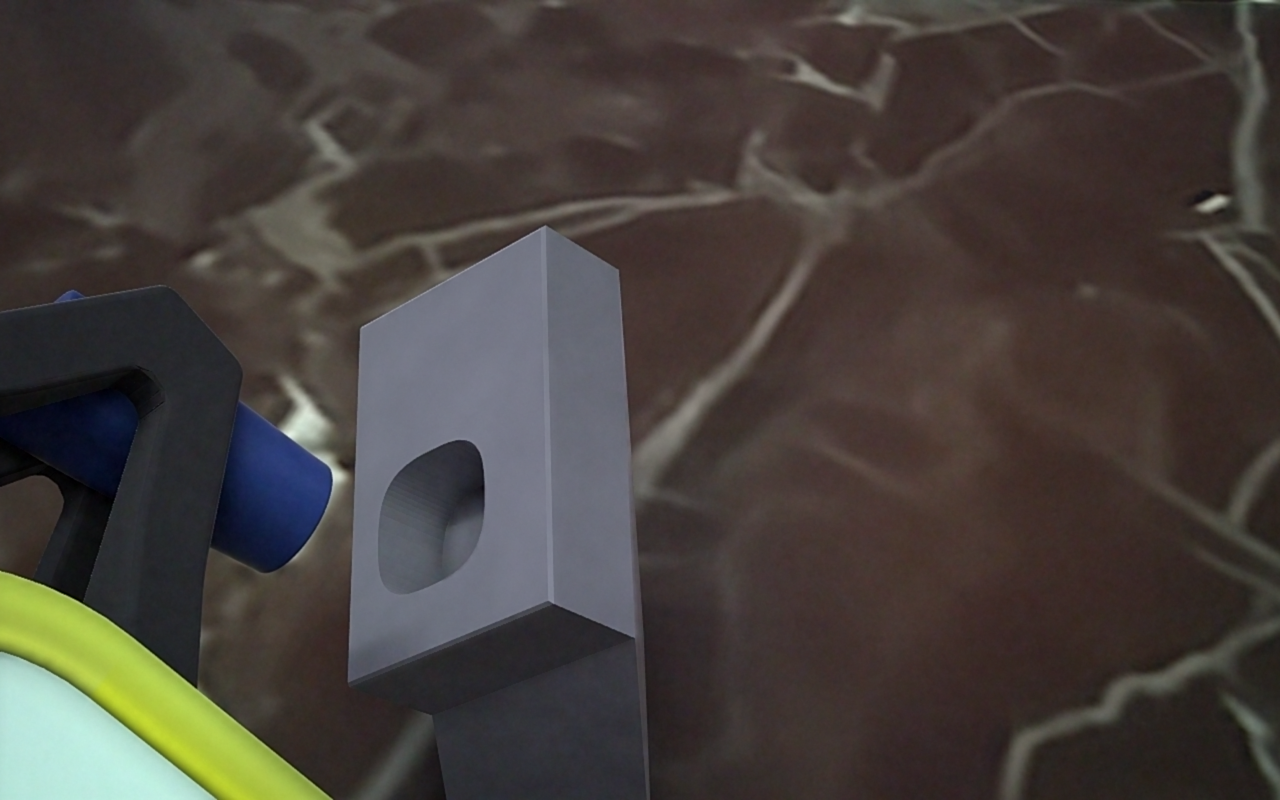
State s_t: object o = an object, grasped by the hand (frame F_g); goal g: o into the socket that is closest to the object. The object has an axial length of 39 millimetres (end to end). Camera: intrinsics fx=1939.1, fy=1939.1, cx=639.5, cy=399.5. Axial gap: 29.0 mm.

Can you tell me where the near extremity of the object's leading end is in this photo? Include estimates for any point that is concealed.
[318, 527]

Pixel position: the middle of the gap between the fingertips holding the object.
[171, 367]

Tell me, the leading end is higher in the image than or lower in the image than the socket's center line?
lower

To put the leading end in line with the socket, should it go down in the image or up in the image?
up

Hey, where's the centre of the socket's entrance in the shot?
[430, 516]

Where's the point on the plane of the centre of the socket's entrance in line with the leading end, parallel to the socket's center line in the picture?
[458, 586]

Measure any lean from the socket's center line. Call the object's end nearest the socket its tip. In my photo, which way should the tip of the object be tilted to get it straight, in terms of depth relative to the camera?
Away from the camera

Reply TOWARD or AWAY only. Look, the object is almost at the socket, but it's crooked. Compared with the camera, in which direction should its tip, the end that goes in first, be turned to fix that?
AWAY

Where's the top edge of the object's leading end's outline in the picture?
[327, 464]

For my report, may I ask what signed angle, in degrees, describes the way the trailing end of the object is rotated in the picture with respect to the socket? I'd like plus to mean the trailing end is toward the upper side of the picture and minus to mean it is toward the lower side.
+8°

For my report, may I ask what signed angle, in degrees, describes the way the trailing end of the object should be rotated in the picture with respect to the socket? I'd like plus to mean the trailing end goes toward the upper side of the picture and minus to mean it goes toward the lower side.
-8°

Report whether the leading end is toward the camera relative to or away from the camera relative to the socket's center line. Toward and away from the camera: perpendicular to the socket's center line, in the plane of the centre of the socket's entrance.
toward

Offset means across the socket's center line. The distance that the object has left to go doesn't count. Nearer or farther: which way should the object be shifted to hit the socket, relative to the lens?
Farther

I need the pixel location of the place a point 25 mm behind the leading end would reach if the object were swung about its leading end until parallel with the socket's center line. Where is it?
[130, 451]

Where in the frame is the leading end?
[294, 519]

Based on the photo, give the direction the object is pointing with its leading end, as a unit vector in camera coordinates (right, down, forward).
[0.71, 0.51, 0.48]

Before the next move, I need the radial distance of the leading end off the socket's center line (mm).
13.9 mm
